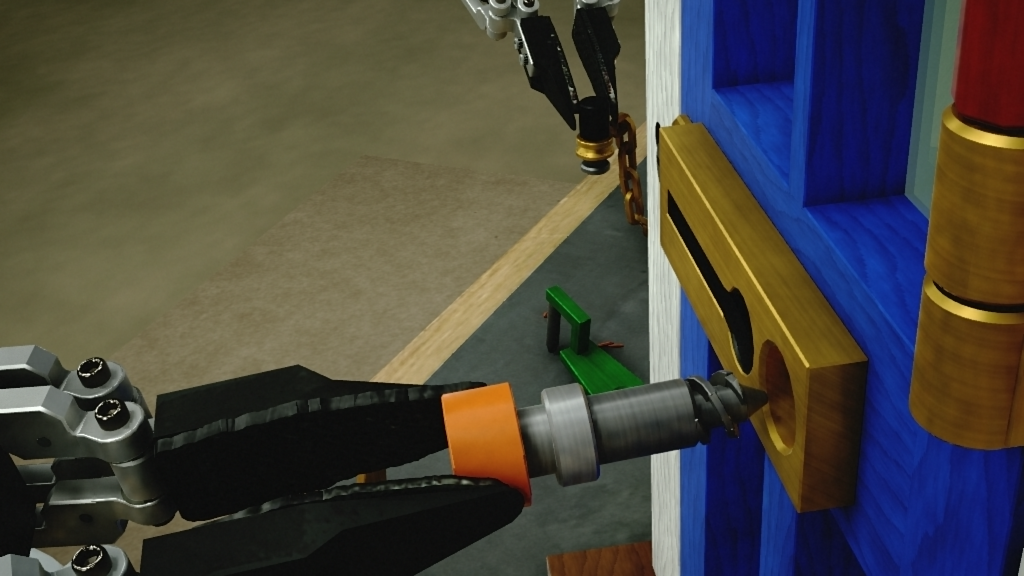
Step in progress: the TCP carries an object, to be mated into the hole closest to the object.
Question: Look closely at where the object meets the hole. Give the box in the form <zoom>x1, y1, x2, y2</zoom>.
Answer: <zoom>500, 240, 830, 570</zoom>
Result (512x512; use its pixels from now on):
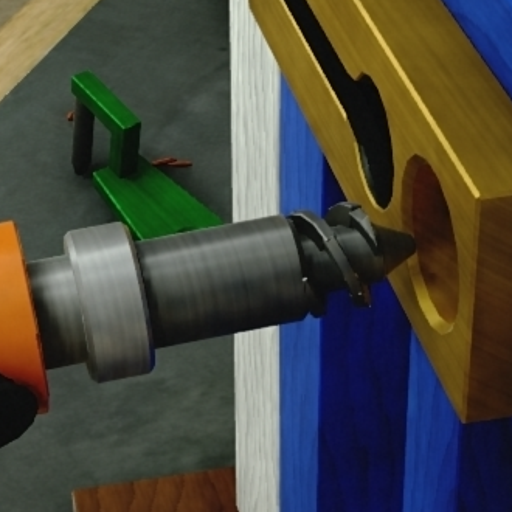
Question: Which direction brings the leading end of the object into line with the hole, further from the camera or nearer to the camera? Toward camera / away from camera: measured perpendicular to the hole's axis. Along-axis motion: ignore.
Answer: Nearer
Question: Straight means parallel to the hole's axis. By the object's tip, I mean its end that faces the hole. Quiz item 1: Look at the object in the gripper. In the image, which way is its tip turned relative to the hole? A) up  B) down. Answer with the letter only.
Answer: A
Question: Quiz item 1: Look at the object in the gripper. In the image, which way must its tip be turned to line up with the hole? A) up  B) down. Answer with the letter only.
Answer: B
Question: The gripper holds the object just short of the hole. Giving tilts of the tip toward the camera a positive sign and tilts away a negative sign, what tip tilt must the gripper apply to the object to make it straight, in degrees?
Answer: -2.5°
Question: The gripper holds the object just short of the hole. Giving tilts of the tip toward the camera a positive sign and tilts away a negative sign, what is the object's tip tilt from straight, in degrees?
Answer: +2.5°
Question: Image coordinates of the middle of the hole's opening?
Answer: (432, 243)
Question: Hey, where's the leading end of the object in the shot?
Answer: (414, 243)
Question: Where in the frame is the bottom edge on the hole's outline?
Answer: (445, 325)
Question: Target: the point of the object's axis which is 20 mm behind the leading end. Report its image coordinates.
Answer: (238, 277)
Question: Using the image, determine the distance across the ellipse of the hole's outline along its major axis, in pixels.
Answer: 164
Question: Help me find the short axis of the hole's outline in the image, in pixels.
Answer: 46
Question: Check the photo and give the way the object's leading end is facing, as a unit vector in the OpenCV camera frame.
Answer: [0.98, -0.18, 0.05]
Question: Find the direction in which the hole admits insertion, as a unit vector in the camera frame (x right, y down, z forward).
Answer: [0.99, -0.13, 0.08]
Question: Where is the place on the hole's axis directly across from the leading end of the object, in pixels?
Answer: (424, 244)
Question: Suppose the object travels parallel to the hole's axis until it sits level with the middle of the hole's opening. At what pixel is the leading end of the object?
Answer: (421, 242)
